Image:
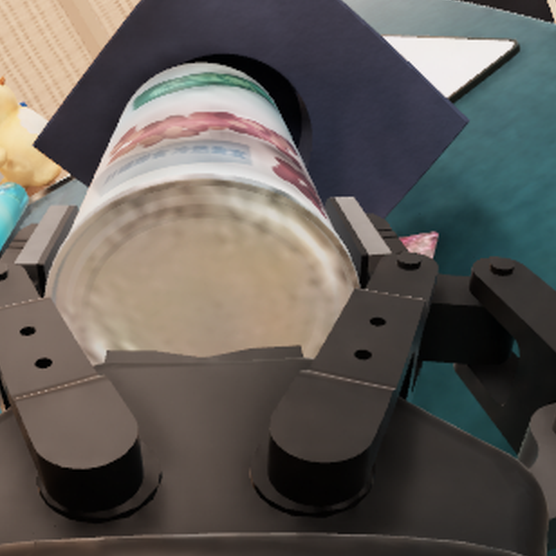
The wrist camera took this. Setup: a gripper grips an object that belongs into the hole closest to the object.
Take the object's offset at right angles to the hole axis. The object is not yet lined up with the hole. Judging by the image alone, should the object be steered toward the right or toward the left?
Toward the right
